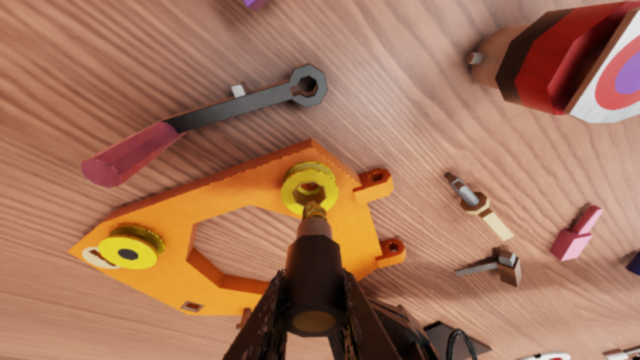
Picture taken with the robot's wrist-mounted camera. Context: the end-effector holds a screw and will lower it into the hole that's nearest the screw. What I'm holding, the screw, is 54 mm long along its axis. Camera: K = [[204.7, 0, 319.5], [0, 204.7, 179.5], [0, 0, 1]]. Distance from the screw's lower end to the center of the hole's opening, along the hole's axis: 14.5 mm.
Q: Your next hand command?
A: Swing the screw's back end 3 degrees to the right and 2 degrees further from the camera, pivoting on its leading end. Move the screw 2.2 mm to the left and 2.2 mm further from the camera. Then slide it straight in.

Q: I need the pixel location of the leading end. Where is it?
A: (314, 208)

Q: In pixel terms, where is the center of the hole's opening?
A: (309, 195)

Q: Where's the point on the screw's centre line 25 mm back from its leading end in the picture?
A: (314, 246)

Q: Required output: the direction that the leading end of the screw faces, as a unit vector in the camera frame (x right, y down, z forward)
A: [-0.02, -0.52, 0.85]
